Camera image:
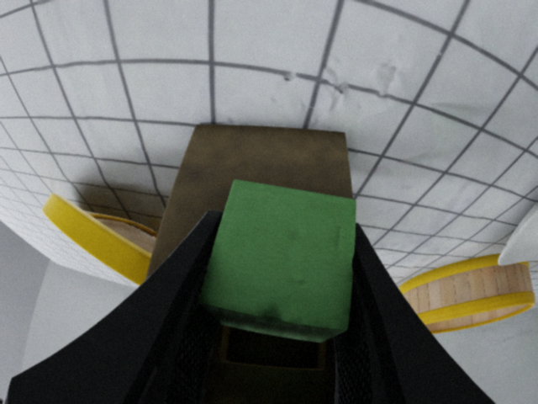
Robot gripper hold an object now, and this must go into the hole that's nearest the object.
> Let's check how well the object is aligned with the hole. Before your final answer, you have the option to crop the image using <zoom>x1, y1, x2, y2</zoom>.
<zoom>130, 134, 400, 404</zoom>
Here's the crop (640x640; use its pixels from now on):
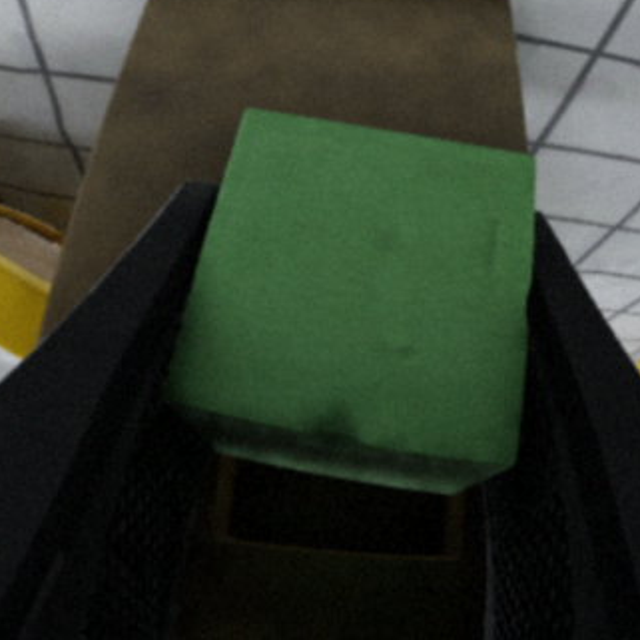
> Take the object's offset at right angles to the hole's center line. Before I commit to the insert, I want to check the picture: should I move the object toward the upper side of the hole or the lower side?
Move it toward the lower side in the picture.
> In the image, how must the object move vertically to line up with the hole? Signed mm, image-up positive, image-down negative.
-10 mm
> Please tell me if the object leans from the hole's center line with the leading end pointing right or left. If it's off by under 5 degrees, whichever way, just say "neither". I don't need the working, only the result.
neither
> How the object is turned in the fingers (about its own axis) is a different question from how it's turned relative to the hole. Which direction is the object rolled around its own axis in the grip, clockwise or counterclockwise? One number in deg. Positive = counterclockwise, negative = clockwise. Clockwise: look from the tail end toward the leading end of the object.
-5
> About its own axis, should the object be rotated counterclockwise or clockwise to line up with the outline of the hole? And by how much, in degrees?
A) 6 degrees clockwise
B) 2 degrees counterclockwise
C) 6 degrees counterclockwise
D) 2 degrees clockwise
C
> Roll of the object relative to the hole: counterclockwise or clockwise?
clockwise
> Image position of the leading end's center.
[356, 360]
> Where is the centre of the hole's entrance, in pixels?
[346, 430]
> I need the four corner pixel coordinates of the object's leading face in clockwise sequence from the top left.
[270, 236], [479, 270], [454, 495], [215, 453]
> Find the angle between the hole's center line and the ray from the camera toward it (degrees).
9
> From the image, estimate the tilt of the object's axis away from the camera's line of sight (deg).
17
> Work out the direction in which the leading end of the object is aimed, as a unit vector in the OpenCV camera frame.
[0.00, 0.56, 0.83]
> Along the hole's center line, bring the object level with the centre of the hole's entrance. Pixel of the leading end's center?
[356, 361]
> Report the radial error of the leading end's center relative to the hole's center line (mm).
10
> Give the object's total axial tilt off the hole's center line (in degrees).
1
